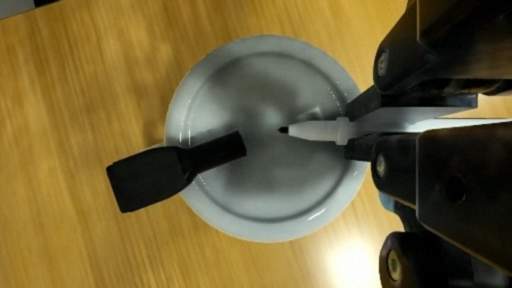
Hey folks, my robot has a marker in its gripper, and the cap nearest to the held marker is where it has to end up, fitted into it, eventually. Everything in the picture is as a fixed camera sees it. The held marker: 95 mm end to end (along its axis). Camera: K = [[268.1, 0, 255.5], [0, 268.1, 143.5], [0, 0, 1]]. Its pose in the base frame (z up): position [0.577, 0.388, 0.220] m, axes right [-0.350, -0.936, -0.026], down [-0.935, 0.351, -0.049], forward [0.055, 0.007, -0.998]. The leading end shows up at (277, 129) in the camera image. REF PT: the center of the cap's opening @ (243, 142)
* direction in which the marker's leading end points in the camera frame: [-0.99, -0.02, 0.11]
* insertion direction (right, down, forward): [-0.94, 0.35, 0.00]
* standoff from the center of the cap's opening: 13.1 mm
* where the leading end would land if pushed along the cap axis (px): (243, 142)
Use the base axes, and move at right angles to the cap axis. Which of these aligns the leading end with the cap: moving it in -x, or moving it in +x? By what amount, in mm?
0.2 mm -x
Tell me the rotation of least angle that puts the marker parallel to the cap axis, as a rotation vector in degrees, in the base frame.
[6, 0, 22]
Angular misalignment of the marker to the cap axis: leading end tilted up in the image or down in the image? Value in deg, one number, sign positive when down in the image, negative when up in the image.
-22
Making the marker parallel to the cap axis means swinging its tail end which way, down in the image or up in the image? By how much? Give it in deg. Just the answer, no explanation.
22° up
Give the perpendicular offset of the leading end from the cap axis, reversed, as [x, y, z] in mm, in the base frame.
[-0.2, 0.0, 3.6]
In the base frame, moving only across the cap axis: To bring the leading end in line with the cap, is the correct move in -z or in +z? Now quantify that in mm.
Can't tell exactly from this view: probably between 1.0 mm +z and 18.0 mm +z. A closer look or another angle would help.
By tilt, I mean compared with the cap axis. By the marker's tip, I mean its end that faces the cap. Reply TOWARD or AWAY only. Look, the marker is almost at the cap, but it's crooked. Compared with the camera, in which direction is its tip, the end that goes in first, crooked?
AWAY
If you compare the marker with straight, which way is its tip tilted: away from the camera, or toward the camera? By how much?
Away from the camera, 8 degrees
